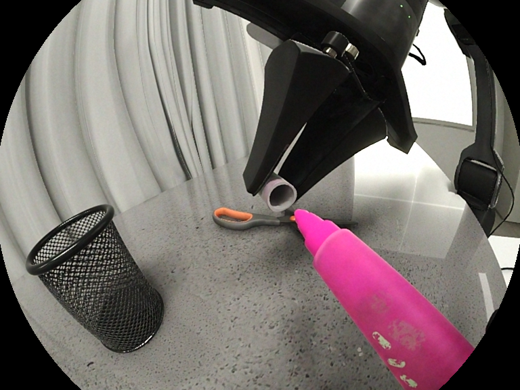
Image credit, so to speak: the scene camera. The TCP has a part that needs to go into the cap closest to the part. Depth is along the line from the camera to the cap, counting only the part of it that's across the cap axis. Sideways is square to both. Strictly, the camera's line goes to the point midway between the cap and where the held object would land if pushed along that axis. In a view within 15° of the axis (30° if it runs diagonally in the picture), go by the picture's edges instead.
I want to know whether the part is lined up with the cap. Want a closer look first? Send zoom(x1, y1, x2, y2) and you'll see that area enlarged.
zoom(230, 140, 340, 250)
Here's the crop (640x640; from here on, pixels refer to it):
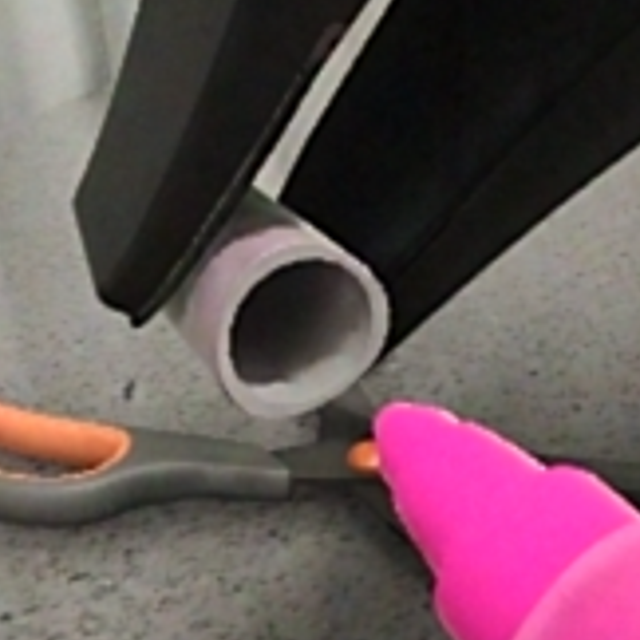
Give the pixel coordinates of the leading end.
[387, 417]
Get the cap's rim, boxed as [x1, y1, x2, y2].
[228, 257, 372, 404]
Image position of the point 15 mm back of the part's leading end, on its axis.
[506, 538]
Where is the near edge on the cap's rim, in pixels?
[252, 284]
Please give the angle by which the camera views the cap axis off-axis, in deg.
34
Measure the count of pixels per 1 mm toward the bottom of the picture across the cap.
12.7
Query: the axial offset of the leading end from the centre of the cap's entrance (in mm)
15.1
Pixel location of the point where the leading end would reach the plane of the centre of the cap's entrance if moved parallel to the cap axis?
[299, 330]
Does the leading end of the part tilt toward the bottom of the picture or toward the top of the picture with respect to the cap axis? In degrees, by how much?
1° up
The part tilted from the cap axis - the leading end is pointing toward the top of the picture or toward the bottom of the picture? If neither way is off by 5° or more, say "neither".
neither
